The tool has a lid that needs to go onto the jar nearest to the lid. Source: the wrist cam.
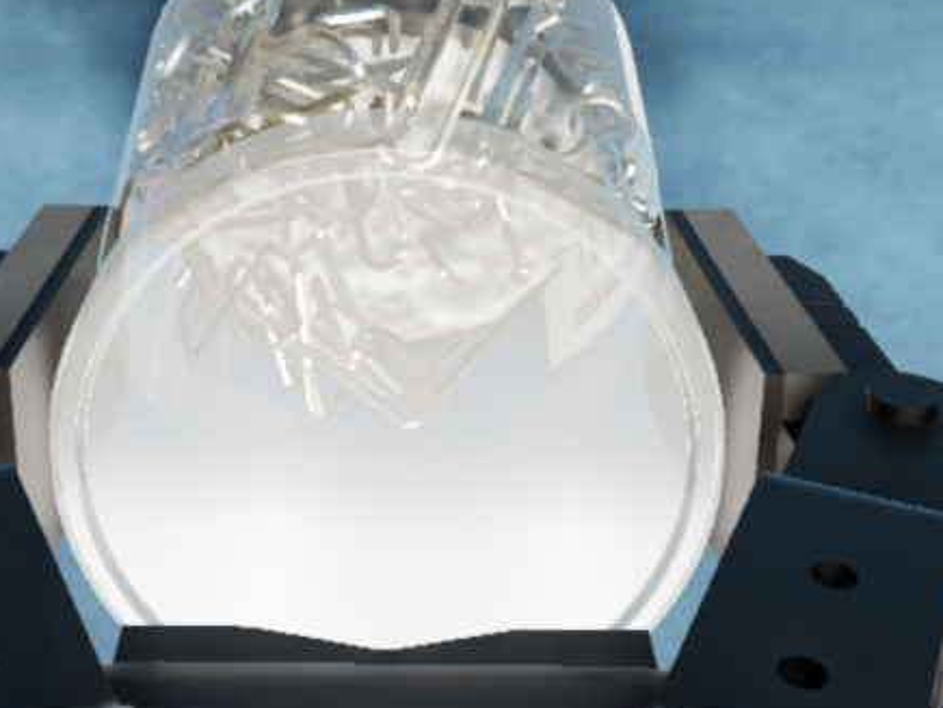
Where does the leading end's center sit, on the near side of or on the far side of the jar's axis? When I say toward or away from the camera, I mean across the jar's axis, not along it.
far side
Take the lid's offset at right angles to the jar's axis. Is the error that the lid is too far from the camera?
Yes
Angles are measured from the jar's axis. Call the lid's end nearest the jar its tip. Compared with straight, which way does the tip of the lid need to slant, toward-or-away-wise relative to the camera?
Toward the camera
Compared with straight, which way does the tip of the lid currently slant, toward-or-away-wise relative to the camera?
Away from the camera
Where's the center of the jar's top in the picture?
x=385, y=297
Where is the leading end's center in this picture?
x=386, y=413
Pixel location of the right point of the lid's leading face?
x=706, y=419
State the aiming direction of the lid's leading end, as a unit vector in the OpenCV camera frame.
[0.02, -0.31, 0.95]
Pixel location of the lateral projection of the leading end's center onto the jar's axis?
x=383, y=388
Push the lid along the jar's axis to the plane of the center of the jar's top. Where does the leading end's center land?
x=388, y=321
